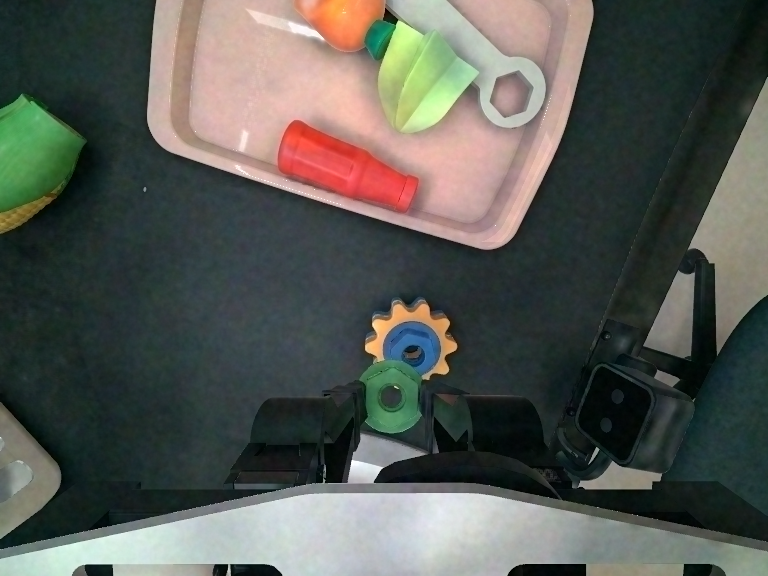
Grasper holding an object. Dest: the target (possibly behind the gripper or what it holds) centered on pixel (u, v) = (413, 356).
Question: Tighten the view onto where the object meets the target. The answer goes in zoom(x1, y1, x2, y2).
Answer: zoom(330, 310, 490, 470)
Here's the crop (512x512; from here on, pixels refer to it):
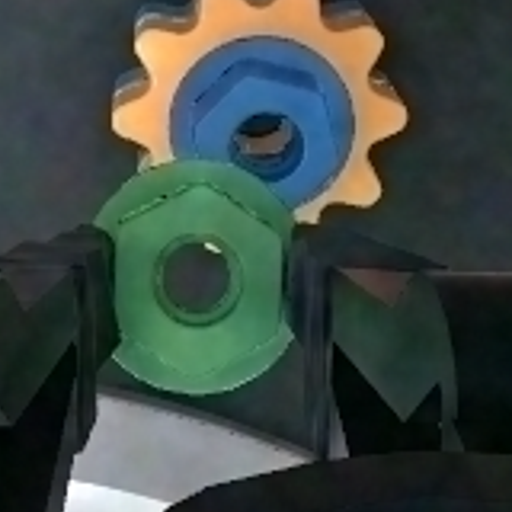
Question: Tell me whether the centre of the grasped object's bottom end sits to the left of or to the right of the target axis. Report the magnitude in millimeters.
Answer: 14.5 mm left
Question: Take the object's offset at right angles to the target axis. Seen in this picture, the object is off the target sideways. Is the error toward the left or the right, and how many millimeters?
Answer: Toward the left, 14.5 mm
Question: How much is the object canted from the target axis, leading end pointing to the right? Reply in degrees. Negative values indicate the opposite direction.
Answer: -3
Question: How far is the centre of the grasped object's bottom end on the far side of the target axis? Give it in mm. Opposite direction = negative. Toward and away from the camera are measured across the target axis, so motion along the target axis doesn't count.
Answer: +6.6
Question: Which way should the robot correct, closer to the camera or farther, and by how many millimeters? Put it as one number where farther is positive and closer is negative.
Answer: -6.6 mm
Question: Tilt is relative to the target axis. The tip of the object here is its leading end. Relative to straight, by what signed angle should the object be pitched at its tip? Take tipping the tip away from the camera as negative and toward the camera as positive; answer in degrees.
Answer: +21°
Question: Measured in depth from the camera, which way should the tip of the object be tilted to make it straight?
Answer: Toward the camera
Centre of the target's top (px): (266, 148)
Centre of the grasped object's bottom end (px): (195, 273)
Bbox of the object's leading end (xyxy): [83, 159, 307, 391]
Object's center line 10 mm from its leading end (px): (197, 278)
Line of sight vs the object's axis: 4°
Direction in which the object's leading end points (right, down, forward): [-0.01, 0.20, 0.98]
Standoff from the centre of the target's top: 29.8 mm
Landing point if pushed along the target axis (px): (190, 196)
